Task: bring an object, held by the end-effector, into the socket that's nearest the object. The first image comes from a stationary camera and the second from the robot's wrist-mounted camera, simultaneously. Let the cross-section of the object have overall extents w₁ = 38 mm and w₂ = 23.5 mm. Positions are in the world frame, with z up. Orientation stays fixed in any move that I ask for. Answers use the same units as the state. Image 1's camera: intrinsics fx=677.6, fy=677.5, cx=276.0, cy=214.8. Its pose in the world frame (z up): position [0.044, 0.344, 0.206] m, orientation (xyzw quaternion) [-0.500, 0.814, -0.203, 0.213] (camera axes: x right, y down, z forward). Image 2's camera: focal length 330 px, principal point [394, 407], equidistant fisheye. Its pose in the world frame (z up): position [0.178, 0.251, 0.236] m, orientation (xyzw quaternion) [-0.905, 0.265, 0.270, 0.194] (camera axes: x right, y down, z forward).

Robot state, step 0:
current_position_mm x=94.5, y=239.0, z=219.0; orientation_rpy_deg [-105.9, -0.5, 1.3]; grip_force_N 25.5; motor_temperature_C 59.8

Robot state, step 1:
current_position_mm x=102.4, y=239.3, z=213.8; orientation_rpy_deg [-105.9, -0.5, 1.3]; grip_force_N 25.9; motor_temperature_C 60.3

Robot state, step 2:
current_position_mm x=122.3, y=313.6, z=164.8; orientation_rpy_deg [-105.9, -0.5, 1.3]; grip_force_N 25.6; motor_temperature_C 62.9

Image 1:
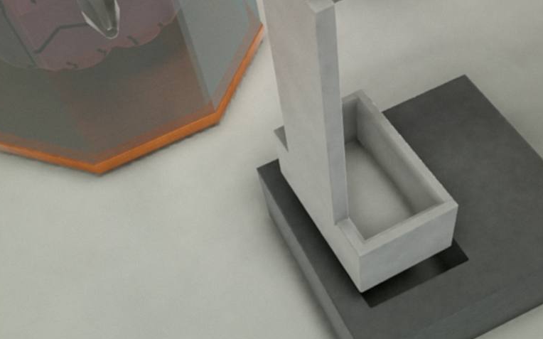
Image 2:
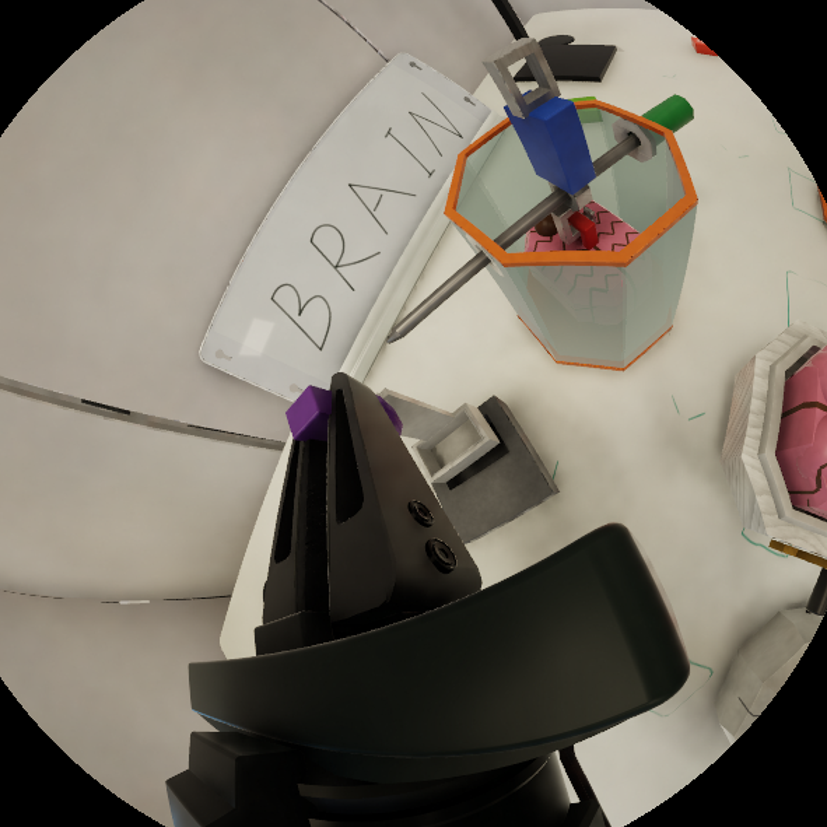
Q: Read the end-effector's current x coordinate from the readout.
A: 122.3
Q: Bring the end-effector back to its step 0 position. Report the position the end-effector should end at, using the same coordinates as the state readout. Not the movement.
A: x=94.5, y=239.0, z=219.0
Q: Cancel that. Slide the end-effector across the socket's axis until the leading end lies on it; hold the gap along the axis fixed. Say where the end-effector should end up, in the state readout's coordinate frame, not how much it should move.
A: x=121.8, y=310.5, z=164.8
